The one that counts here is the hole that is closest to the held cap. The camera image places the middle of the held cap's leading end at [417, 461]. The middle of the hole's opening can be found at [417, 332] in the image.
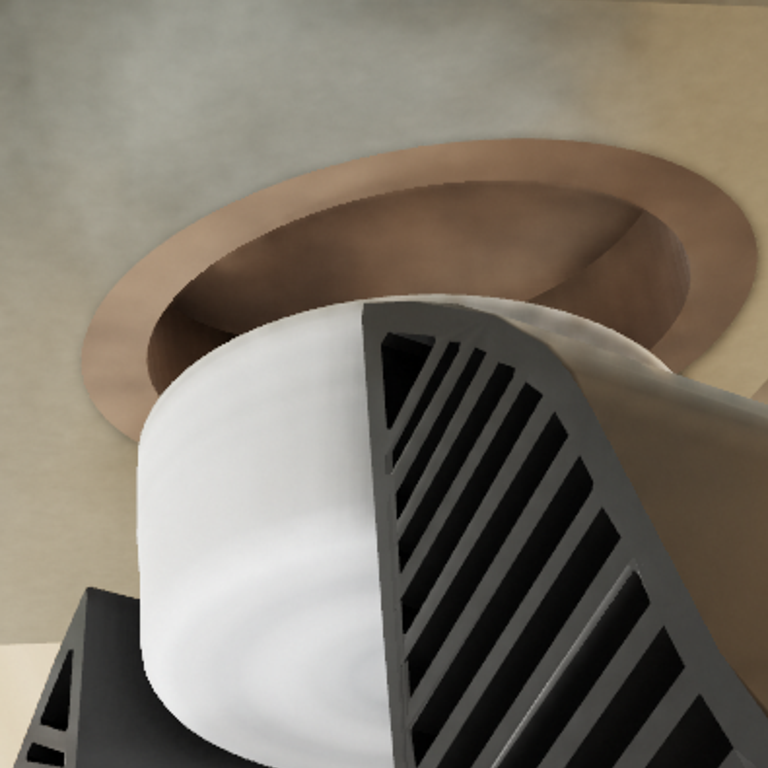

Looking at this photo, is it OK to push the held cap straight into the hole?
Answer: Not yet. Tilt the held cap's rear end 7° right and 9° farther from the camera, pivoting on its leading end. Move the held cap 0.14 cm right and 0.24 cm farther from the camera. Then slide it straight in.
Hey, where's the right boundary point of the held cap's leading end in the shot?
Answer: [701, 436]
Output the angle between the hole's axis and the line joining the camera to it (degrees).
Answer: 62°
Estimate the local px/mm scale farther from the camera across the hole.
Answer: 7.9
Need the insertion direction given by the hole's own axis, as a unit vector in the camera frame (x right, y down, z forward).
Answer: [-0.13, -0.91, 0.40]
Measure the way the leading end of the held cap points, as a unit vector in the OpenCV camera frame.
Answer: [0.01, -0.86, 0.52]
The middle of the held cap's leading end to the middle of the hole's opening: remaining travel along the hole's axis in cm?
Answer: 0.92 cm
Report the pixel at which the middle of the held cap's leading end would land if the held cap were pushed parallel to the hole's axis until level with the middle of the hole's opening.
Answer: [390, 317]
